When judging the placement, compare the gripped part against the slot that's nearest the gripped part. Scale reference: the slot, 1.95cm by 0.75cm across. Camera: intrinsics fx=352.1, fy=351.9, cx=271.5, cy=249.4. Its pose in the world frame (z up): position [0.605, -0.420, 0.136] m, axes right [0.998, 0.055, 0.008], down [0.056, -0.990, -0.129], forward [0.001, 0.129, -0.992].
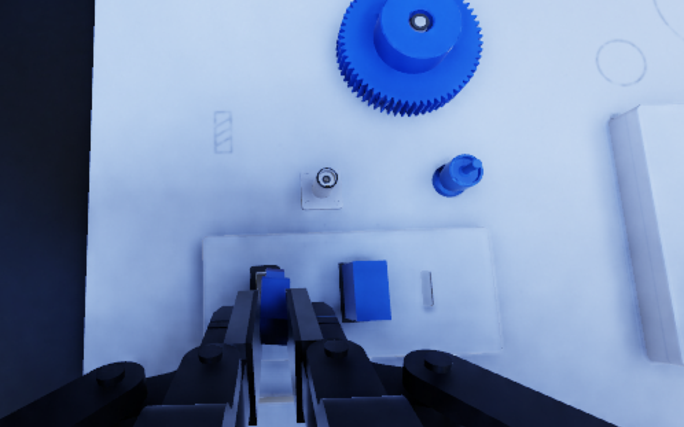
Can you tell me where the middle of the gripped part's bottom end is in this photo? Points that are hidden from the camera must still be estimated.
(273, 290)
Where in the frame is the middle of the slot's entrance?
(265, 296)
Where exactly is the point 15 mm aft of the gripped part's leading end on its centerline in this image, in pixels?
(273, 312)
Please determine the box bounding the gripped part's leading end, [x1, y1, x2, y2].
[263, 268, 284, 312]
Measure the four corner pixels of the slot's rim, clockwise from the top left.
(255, 271), (274, 271), (276, 320), (257, 321)
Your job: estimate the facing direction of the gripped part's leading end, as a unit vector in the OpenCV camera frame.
[0.00, -0.38, 0.93]
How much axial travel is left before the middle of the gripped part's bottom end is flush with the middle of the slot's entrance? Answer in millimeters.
Unclear from nearly end-on: probably 0 to 11 mm. A side view would help.
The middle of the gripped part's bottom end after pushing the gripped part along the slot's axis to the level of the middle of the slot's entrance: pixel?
(273, 291)
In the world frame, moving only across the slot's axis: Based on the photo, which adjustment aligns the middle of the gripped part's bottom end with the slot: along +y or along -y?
-y
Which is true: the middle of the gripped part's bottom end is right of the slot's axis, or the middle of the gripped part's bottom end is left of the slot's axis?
right
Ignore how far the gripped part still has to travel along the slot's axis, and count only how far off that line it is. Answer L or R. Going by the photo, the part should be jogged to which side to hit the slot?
L
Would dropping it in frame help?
Yes
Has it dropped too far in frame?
No
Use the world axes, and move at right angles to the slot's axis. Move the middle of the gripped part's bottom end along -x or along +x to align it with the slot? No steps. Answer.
-x
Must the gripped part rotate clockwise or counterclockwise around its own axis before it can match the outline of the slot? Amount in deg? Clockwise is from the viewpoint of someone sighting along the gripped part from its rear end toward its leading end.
6° counterclockwise
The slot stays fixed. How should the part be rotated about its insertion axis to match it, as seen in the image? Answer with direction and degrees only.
counterclockwise 6 degrees
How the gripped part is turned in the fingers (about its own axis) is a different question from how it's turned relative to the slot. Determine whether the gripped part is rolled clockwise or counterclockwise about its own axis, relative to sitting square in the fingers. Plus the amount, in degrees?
6° clockwise
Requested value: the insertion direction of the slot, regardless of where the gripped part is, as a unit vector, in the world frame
[0.00, 0.00, -1.00]
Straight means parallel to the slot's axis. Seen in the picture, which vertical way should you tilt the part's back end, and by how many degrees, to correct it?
Up, 29°
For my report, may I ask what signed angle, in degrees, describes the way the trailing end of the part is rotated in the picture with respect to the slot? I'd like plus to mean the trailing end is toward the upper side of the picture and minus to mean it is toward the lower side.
-29°
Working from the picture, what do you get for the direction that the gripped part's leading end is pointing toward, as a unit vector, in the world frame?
[-0.02, 0.49, -0.87]
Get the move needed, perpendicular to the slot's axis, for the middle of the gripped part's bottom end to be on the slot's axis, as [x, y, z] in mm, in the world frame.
[-2.8, -2.1, 0.0]
